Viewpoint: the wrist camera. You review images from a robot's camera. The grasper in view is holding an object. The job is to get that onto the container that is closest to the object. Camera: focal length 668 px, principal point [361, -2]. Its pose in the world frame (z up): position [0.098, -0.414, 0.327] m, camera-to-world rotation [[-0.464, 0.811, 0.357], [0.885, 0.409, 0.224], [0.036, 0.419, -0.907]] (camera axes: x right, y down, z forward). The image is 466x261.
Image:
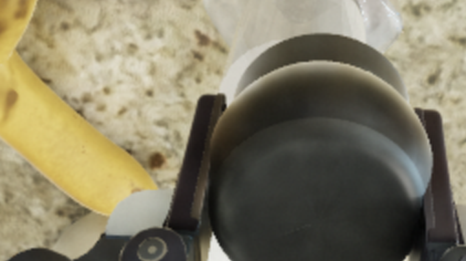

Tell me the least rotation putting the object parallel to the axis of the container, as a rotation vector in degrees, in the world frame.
[-1, 3, 0]
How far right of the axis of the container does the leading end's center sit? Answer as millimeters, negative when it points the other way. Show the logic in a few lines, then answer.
Leading end at [321, 112], container at [295, 105]
Gap along the axis ≈ 2.8 mm
Pushed straight on, it lands at [321, 106]
Its miss has a component of 26.8 px right
Scale that way ≈ 3.66 px/mm
Offset = 26.8 / 3.66 = 7.3 mm
=> 7.3
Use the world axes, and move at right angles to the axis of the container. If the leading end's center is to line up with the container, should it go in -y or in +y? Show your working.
Move right ≈ -7.3 mm, along [-0.39, 0.92, 0.00]
Move away from the camera ≈ 0.1 mm, along [0.92, 0.39, 0.00]
y: -7.3 × 0.92 + 0.1 × 0.39 = -6.7 mm
=> -y
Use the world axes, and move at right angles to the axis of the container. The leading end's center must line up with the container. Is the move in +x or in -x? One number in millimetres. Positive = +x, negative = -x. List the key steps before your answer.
Move right ≈ -7.3 mm, along [-0.39, 0.92, 0.00]
Move away from the camera ≈ 0.1 mm, along [0.92, 0.39, 0.00]
x: -7.3 × -0.39 + 0.1 × 0.92 = 2.9 mm
=> 2.9
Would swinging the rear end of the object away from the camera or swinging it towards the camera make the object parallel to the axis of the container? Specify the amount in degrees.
3° away
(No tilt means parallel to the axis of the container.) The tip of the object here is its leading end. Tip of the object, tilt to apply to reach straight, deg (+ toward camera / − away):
3°
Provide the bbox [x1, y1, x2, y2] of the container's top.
[218, 38, 371, 166]
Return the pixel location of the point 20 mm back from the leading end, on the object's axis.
[320, 156]
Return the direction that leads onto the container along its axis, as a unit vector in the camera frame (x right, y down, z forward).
[-0.04, -0.42, 0.91]
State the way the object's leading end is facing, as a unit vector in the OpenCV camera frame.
[-0.04, -0.37, 0.93]
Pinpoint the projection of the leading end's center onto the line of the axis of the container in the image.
[294, 111]
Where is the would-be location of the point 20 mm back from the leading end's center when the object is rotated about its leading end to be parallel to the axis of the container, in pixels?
[320, 159]
